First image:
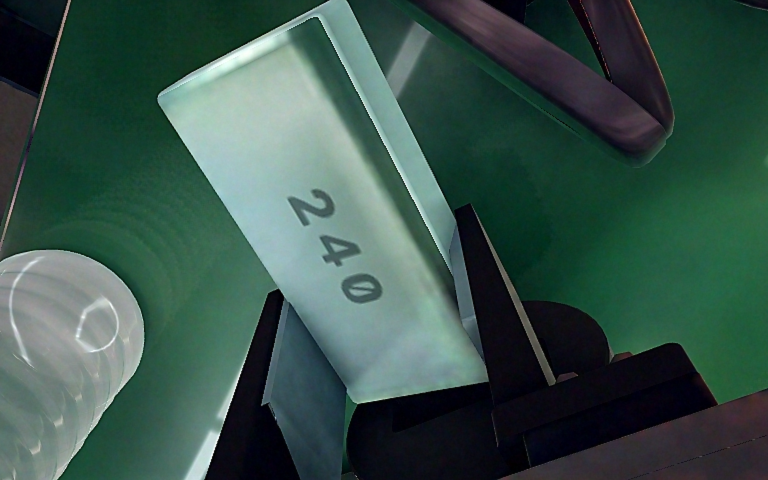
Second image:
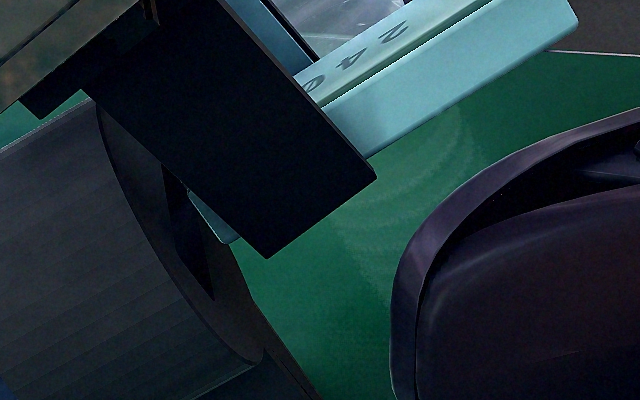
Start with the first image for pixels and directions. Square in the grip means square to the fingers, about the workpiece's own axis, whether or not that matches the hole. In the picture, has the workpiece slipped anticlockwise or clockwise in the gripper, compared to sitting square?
clockwise
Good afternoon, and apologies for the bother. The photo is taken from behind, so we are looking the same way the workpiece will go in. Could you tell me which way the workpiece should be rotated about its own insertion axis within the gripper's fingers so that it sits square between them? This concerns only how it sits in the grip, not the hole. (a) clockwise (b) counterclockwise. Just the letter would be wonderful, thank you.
b
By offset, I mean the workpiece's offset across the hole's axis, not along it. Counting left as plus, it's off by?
6.4 mm
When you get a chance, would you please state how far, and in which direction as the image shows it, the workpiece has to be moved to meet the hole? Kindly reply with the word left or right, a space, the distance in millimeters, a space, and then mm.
right 6.4 mm
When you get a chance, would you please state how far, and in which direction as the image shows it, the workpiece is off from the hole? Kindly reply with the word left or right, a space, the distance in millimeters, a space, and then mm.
left 6.4 mm
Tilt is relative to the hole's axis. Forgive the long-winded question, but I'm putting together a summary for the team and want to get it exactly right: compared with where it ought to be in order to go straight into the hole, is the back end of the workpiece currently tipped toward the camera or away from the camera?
Toward
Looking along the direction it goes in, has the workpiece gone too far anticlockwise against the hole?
No
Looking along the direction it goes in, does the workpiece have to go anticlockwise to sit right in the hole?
Yes
